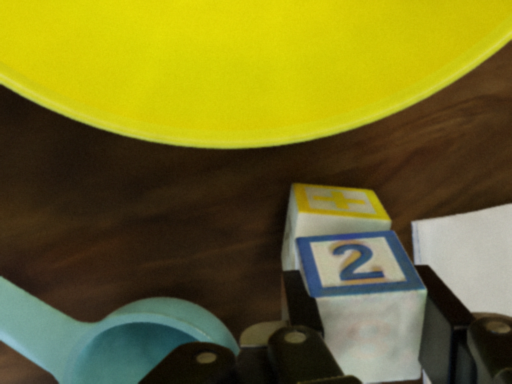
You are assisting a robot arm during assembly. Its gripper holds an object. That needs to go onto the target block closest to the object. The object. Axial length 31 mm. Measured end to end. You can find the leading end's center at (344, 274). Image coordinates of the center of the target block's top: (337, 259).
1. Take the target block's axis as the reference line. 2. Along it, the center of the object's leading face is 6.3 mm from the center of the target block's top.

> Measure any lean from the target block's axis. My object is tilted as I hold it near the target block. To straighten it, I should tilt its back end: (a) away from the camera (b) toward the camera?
b
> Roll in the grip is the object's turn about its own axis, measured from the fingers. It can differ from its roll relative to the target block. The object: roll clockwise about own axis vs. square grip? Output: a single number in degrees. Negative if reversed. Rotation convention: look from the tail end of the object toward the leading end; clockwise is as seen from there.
-2.8
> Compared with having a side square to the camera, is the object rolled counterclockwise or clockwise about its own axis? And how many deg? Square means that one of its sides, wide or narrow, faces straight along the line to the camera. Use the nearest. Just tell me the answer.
Clockwise, 15.1 deg
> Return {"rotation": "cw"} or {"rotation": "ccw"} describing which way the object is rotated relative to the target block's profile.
{"rotation": "ccw"}
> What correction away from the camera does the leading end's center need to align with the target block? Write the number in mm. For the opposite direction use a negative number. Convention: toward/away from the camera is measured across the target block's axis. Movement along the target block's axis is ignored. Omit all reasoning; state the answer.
-2.3
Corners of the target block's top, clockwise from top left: (297, 211), (393, 220), (376, 304), (285, 296)
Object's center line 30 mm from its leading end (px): (366, 340)
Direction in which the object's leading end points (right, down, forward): [-0.05, -0.44, 0.90]
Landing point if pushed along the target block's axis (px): (340, 264)
